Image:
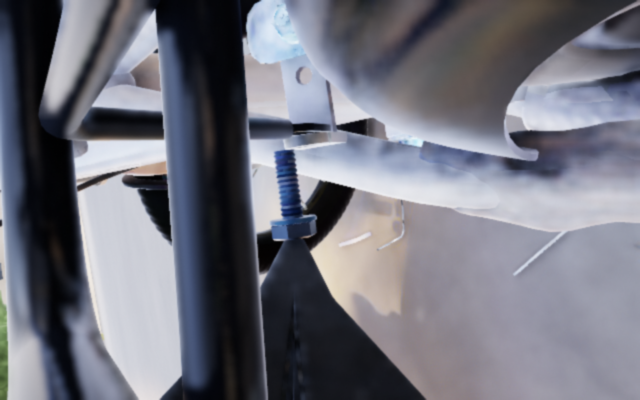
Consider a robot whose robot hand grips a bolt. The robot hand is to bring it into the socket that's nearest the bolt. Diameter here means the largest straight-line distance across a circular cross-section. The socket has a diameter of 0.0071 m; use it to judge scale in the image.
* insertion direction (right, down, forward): [-0.14, -0.99, -0.03]
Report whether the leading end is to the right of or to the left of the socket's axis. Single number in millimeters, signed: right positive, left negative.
-6
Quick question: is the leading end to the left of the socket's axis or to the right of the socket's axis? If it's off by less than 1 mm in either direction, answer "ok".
left
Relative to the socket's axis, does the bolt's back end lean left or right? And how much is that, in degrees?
0 deg
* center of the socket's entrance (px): [307, 146]
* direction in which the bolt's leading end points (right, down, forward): [-0.13, -0.99, -0.04]
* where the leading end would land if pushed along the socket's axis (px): [283, 146]
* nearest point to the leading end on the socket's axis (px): [307, 149]
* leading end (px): [283, 150]
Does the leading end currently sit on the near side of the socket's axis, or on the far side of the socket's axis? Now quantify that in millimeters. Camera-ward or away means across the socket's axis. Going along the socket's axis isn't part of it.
Can't tell exactly from this view: probably between 22 mm to the near side and 4 mm to the near side. A closer look or another angle would help.
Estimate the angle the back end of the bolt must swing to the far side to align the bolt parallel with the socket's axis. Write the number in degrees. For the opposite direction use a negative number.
0
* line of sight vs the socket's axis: 86 deg
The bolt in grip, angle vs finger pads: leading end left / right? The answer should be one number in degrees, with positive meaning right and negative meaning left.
-8
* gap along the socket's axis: 1 mm
